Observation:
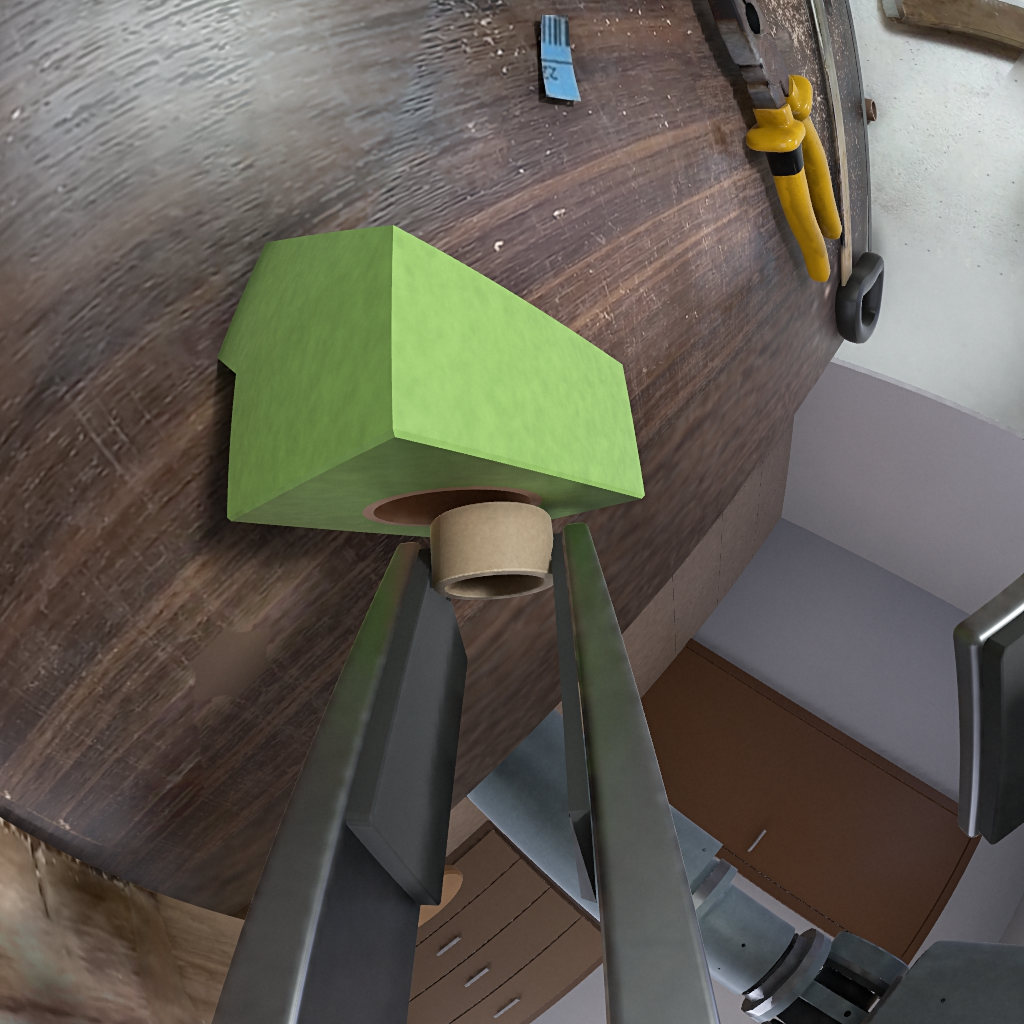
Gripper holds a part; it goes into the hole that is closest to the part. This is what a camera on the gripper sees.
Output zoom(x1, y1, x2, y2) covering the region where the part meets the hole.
zoom(380, 390, 720, 730)
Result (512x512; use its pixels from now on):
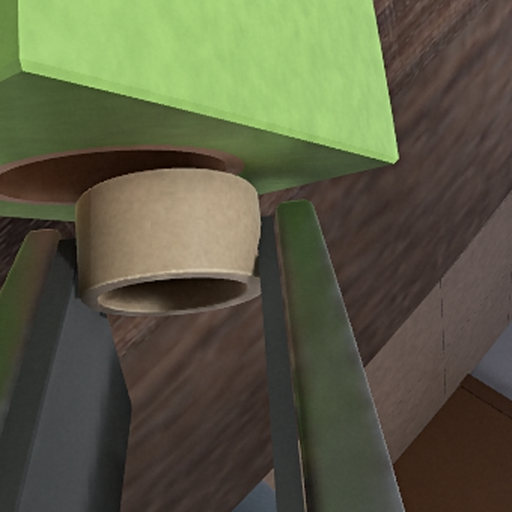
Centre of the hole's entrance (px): [109, 179]
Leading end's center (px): [166, 201]
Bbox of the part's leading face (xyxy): [75, 167, 256, 230]
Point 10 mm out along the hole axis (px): [116, 271]
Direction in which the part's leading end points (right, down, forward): [-0.09, -0.93, 0.35]
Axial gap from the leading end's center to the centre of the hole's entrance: 0.0022 m
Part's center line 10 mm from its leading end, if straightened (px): [174, 290]
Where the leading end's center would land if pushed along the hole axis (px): [164, 182]
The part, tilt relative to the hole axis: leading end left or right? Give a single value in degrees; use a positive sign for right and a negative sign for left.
1
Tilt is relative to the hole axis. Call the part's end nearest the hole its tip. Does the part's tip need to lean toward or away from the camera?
It needs to lean toward the camera.
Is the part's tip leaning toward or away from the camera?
It's leaning away from the camera.
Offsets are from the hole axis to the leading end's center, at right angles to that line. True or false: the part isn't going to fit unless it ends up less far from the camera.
True
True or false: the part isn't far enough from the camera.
False
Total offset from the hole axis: 0.0072 m
